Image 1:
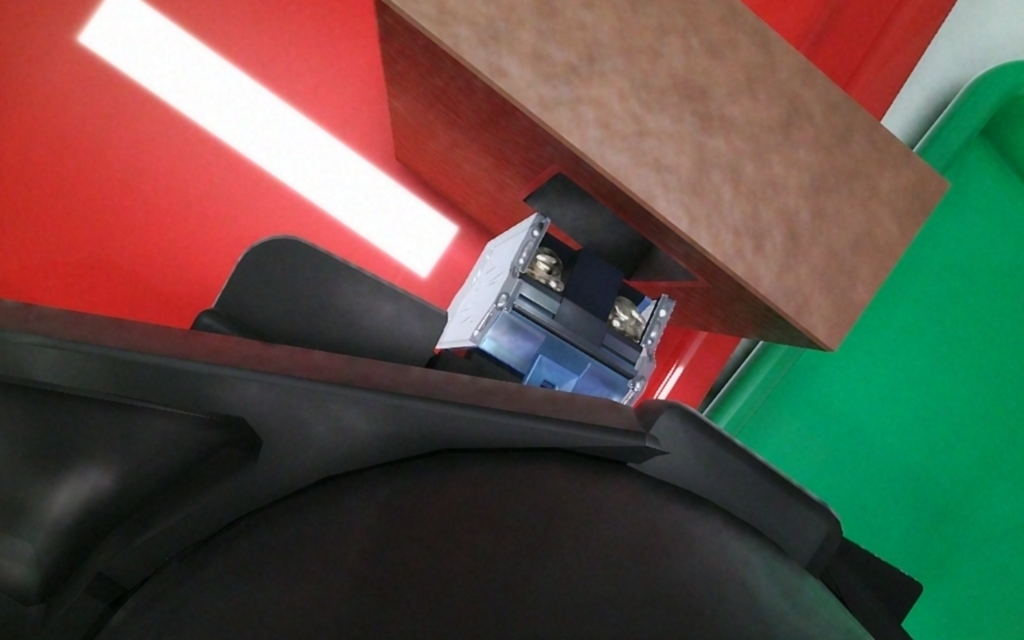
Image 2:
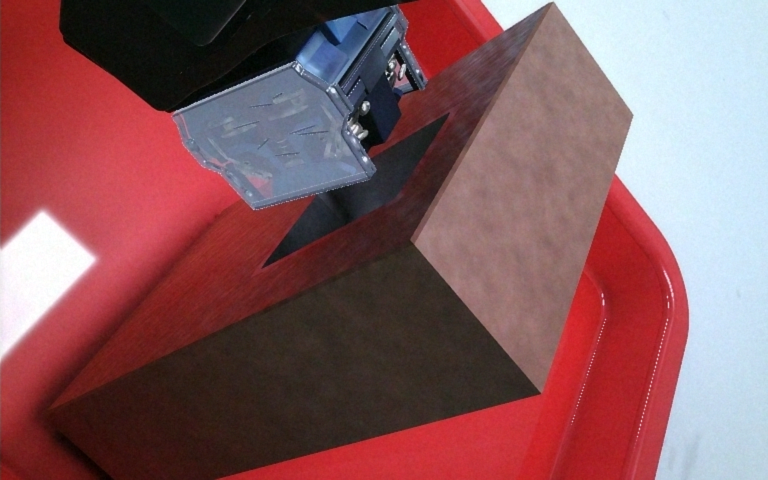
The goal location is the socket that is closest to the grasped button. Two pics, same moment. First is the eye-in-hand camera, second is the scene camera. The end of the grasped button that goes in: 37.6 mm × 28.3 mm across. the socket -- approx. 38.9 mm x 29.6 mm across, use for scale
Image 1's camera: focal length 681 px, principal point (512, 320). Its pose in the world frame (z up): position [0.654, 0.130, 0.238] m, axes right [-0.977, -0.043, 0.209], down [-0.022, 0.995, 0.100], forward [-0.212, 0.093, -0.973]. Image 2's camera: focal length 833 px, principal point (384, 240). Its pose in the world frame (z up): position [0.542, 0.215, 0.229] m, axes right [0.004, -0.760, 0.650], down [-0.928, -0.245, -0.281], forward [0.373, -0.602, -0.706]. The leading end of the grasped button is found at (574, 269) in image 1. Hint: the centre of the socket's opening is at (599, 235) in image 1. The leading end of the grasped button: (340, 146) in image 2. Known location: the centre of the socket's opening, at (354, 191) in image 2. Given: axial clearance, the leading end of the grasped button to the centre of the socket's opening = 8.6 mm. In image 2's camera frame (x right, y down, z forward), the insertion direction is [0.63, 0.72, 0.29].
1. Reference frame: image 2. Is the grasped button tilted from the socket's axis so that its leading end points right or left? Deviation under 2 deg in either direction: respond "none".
Left
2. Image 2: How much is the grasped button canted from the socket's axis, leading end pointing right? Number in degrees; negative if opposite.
-3
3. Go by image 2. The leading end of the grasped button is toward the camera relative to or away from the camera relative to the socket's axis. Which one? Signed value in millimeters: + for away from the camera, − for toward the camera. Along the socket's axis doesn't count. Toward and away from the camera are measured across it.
-2.0
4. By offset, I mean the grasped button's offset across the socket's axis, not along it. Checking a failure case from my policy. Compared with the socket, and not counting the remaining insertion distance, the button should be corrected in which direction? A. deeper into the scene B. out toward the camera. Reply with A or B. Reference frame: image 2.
A
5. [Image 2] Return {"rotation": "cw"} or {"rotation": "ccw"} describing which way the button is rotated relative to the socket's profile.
{"rotation": "cw"}
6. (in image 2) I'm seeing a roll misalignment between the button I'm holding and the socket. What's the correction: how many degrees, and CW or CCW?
4° CCW
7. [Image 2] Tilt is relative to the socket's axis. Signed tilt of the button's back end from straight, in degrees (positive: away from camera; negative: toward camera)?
-11°
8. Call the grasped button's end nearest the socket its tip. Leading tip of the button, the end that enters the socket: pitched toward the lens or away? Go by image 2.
Away
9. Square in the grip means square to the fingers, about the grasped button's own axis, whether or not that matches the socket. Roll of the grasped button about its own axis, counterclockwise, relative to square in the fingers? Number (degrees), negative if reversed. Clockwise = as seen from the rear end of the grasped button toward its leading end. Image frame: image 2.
-7
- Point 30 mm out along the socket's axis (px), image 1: (507, 364)
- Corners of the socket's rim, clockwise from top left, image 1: (521, 200), (559, 170), (701, 281), (627, 281)
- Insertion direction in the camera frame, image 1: [0.58, -0.81, 0.04]
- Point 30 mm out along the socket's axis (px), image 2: (249, 70)
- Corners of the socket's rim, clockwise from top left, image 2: (322, 186), (452, 110), (395, 198), (258, 270)
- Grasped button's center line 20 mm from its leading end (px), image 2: (277, 61)
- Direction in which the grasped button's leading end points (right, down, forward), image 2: [0.53, 0.70, 0.47]
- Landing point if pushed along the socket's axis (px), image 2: (370, 181)
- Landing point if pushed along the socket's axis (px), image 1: (601, 231)
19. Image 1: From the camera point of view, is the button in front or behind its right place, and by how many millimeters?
In front, 4.1 mm
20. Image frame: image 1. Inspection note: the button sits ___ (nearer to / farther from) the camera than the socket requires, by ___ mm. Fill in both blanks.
Nearer to, 4.1 mm
